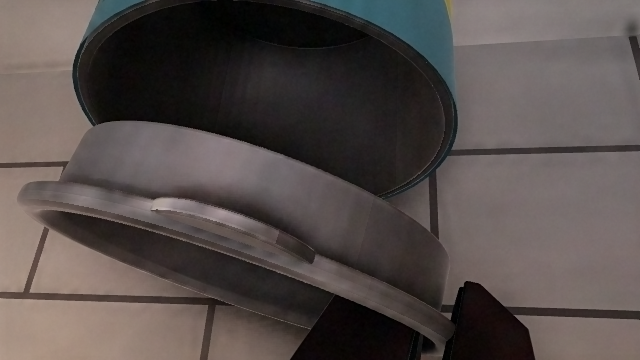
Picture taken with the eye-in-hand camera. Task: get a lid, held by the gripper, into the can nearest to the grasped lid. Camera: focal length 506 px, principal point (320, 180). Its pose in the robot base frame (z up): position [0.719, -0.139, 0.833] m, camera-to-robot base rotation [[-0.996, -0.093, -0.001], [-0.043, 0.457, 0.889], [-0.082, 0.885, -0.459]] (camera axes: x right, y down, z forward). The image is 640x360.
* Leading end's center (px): (265, 217)
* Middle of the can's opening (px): (267, 135)
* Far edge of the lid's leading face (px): (262, 252)
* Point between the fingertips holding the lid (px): (437, 322)
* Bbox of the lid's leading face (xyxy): [83, 119, 449, 280]
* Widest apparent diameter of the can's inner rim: 362 px
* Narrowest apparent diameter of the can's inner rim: 197 px
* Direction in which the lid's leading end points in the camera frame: [0.30, -0.89, 0.34]
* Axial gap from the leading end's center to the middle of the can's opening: 15.5 mm
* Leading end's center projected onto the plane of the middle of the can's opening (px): (277, 136)
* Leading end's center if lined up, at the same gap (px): (255, 216)
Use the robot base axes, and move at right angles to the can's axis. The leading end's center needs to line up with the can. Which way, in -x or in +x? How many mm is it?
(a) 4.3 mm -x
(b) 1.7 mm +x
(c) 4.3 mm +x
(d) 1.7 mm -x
b
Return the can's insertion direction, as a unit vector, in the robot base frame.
[0.00, 0.00, -1.00]
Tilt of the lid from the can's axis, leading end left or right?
Right
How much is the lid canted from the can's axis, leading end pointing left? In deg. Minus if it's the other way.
-11
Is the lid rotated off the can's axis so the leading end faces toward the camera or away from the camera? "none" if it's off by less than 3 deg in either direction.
Toward
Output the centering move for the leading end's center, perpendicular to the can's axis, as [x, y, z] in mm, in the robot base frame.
[1.7, -0.3, 0.0]
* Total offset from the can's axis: 1.7 mm
